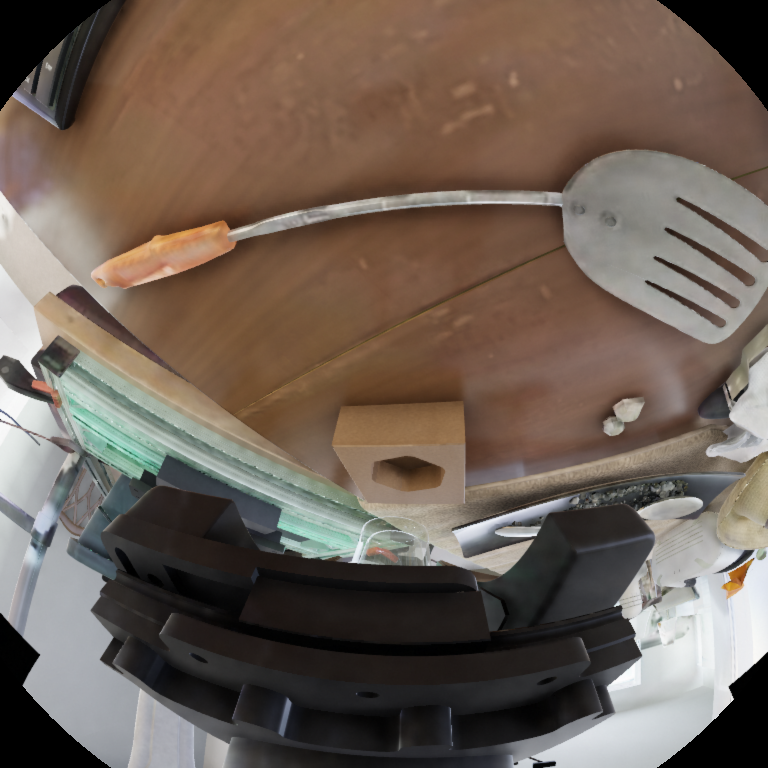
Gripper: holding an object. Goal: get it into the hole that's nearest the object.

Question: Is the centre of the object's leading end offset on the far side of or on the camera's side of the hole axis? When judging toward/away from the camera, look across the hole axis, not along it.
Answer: Far side
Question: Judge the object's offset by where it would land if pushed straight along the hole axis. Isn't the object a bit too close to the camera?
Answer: No
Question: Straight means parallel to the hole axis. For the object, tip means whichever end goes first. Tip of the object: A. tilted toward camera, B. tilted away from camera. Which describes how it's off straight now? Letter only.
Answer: B
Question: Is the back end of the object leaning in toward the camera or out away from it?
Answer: toward
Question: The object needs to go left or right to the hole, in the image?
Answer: Right
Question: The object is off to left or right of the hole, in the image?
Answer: Left
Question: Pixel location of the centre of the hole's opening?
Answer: [407, 475]
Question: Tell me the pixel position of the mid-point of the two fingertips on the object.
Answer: [386, 566]
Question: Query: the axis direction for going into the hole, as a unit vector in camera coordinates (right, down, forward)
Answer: [0.11, -0.73, 0.67]
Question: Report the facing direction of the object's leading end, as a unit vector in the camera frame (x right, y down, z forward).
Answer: [0.11, -0.60, 0.80]
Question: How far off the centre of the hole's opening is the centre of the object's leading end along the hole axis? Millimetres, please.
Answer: 32.8 mm
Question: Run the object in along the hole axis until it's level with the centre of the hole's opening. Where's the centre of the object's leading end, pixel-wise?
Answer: [400, 478]
